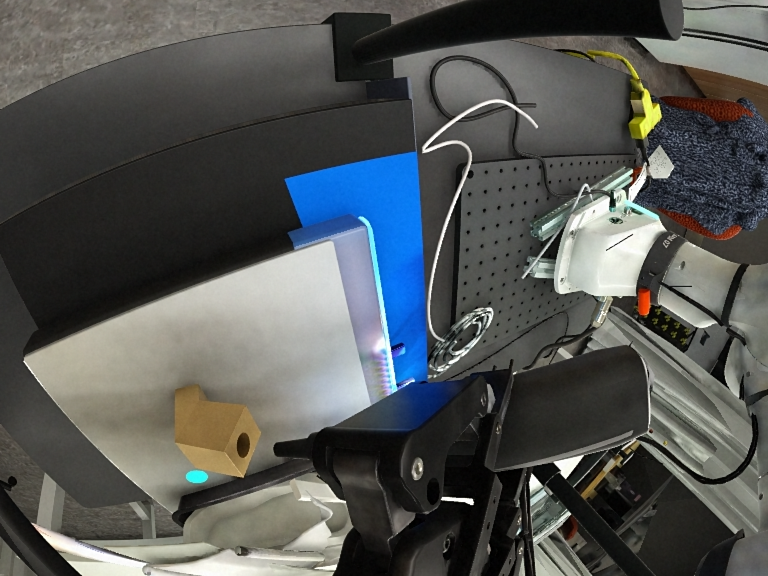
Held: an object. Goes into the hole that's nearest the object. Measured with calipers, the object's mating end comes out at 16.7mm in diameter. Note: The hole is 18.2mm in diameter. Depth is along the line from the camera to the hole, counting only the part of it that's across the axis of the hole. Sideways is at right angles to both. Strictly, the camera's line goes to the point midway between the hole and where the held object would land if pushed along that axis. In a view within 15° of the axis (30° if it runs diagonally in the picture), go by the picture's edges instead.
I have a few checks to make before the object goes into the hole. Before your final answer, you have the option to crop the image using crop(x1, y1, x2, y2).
crop(200, 400, 310, 510)
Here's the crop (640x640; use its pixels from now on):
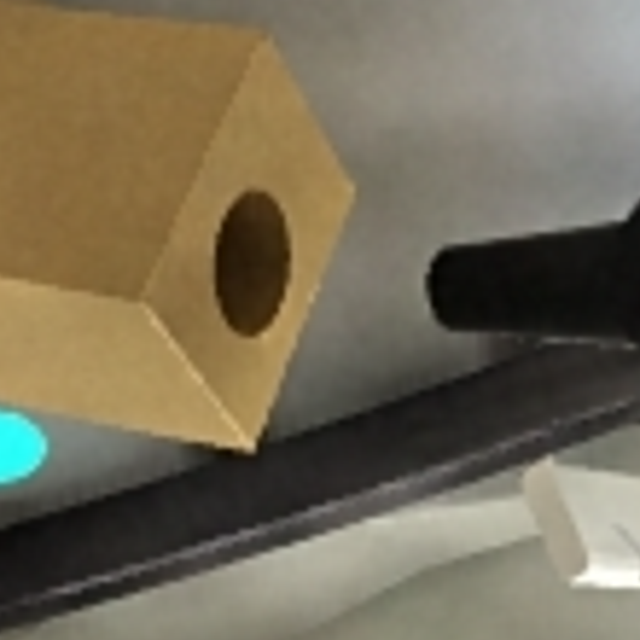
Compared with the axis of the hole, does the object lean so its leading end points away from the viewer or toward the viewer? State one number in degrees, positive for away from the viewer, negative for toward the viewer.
16
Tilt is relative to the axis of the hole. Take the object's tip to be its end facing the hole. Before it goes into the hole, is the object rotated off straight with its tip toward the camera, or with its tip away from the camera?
It's rotated with its tip away from the camera.
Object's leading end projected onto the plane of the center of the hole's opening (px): (236, 262)
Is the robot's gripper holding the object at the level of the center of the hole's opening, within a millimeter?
No
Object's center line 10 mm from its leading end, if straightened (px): (537, 297)
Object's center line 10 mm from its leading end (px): (525, 287)
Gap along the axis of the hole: 0.029 m
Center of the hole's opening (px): (253, 263)
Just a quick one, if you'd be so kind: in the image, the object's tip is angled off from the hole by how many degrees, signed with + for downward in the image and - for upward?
+6°
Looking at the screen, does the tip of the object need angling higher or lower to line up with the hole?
Higher
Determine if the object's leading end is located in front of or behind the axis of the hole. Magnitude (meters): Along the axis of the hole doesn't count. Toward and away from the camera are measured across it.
0.004 m in front
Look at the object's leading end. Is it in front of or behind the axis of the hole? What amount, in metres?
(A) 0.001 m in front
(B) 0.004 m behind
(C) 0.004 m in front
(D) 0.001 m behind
C
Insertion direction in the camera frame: [-0.99, 0.05, 0.13]
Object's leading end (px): (455, 289)
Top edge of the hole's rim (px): (259, 189)
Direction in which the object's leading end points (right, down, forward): [-0.91, 0.26, 0.32]
